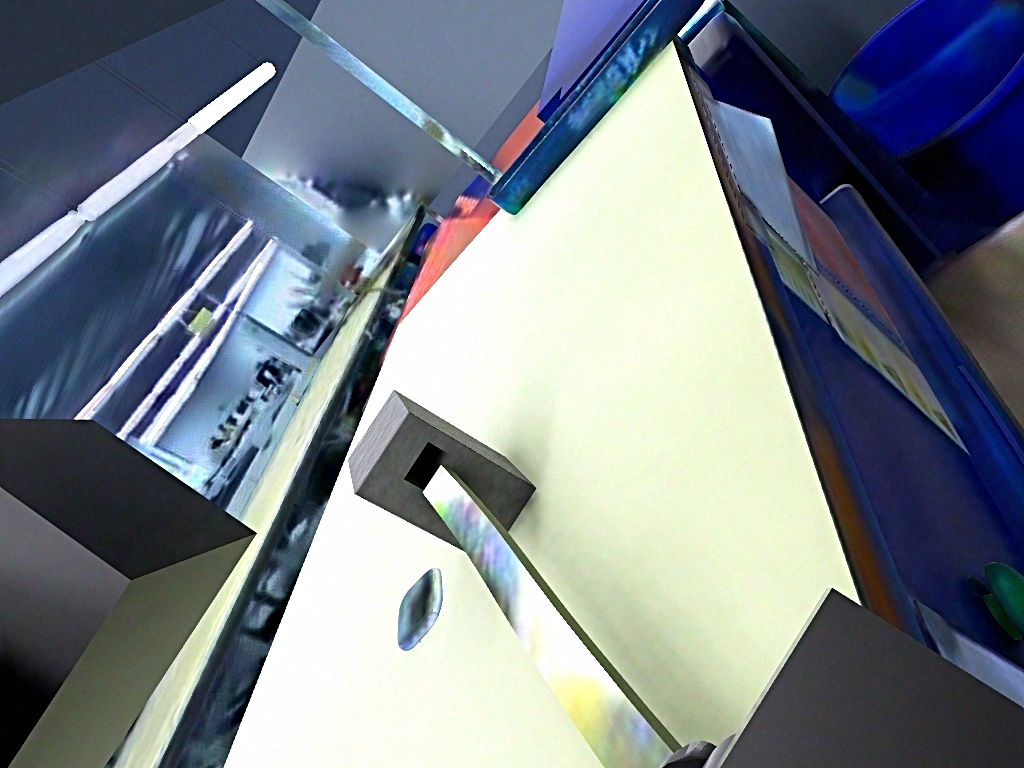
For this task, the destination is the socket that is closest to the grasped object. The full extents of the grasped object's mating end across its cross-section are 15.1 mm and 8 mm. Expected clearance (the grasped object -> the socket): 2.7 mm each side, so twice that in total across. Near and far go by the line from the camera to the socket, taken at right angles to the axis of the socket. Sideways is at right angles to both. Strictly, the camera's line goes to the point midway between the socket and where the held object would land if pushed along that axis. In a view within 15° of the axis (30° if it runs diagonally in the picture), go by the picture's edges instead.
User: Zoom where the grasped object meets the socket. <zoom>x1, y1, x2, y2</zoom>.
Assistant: <zoom>350, 410, 490, 550</zoom>
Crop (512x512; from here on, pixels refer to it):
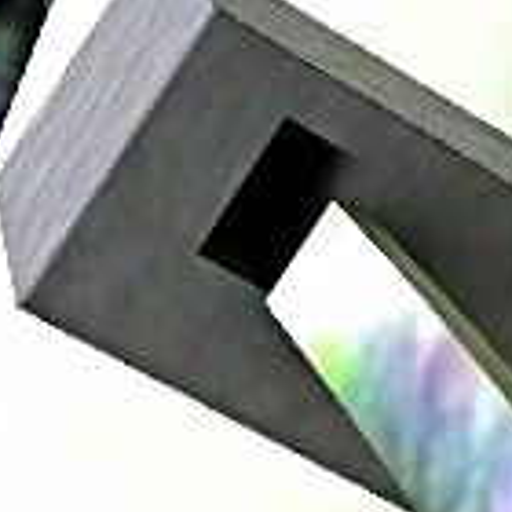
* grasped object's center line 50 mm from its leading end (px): (471, 442)
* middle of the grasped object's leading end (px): (323, 264)

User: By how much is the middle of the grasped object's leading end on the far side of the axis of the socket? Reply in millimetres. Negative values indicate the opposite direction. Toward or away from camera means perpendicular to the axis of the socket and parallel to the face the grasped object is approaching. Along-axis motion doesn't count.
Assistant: +6.1

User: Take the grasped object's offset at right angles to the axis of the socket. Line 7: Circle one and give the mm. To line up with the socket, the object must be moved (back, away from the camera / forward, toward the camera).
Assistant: Forward, toward the camera, 6.1 mm
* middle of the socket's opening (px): (285, 209)
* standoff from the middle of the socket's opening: 7.3 mm
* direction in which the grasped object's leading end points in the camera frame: [-0.41, -0.24, 0.88]

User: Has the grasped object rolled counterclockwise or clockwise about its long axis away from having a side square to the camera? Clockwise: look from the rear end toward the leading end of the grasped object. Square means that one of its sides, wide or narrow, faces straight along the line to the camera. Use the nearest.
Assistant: counterclockwise

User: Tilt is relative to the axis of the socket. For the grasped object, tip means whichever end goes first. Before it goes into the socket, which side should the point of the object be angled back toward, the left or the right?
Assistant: It should be angled back toward the right.

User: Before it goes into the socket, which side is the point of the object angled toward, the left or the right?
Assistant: It's angled toward the left.

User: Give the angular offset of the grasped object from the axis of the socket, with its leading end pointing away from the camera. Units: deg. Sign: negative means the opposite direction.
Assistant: -6

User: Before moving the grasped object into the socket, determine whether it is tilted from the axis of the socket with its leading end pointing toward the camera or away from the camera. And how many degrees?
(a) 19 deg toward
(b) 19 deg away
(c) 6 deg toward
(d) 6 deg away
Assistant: c

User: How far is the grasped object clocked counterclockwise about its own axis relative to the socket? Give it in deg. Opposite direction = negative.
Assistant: -2
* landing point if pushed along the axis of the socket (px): (312, 245)
